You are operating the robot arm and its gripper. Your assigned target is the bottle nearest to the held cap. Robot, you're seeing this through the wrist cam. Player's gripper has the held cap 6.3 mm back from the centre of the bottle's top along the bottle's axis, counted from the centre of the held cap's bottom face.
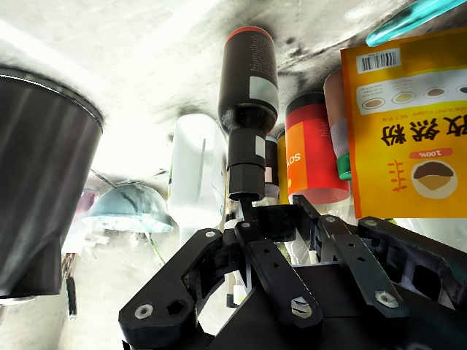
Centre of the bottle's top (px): (245, 197)
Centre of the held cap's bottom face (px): (269, 206)
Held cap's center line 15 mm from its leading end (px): (272, 227)
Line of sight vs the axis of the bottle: 73°
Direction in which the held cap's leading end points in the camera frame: [-0.08, -0.98, 0.18]
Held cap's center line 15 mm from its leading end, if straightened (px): (270, 227)
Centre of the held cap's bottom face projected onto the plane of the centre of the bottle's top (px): (269, 197)

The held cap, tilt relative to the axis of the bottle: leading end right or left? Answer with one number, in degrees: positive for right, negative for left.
-5

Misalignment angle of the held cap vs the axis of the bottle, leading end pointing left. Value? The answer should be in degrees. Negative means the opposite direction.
5

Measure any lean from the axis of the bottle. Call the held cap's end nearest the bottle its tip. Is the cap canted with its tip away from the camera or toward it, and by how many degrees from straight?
Tip toward the camera, 12°

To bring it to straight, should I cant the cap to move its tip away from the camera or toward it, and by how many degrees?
Tip away from the camera, 12°
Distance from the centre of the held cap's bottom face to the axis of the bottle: 17.6 mm
